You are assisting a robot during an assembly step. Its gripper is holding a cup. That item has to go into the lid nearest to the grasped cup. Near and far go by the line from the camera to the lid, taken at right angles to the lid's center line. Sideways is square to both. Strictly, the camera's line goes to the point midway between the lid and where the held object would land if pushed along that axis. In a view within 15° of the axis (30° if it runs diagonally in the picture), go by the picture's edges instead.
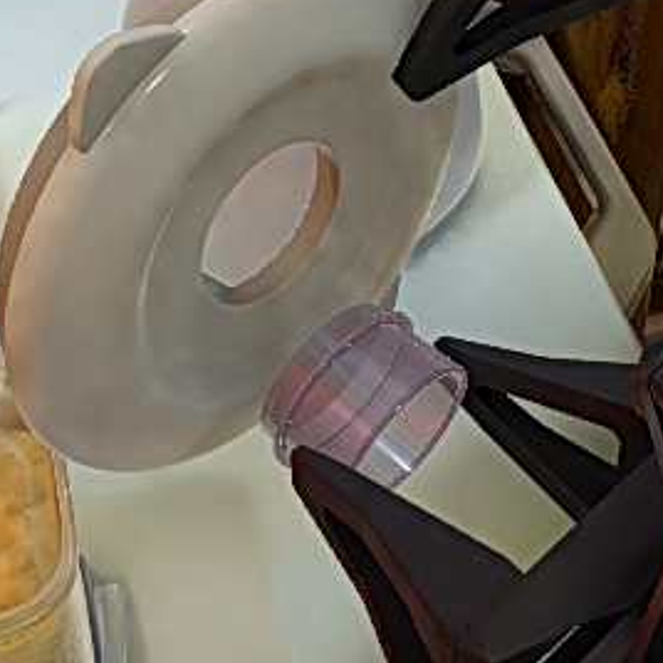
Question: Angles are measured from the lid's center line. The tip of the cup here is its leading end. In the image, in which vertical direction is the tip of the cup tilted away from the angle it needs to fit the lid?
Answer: Up
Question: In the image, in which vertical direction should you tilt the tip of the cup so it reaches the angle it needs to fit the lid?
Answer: Down
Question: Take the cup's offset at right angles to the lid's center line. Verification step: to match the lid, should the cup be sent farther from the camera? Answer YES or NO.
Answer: NO
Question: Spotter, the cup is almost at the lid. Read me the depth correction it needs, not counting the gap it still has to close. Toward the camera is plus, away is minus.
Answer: +26 mm
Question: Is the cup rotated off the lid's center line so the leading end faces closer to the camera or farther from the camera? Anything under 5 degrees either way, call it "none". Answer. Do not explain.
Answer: Closer
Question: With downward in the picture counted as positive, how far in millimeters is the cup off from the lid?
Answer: +23 mm
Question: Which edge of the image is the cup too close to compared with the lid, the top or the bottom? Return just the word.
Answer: bottom
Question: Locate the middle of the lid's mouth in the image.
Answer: [292, 235]
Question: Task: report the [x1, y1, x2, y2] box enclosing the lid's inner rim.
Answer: [138, 66, 420, 402]
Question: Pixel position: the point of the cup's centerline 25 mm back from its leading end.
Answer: [395, 429]
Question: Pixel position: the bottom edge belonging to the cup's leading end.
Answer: [267, 435]
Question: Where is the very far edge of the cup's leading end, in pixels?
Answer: [347, 382]
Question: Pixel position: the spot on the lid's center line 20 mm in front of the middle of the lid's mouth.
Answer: [354, 273]
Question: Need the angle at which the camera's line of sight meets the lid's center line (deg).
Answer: 58 degrees
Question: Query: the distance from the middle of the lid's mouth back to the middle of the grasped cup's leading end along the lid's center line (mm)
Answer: 13 mm
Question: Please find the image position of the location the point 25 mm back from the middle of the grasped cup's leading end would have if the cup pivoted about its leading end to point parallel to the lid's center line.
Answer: [397, 418]
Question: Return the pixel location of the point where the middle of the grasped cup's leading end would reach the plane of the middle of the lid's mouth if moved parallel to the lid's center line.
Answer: [283, 344]
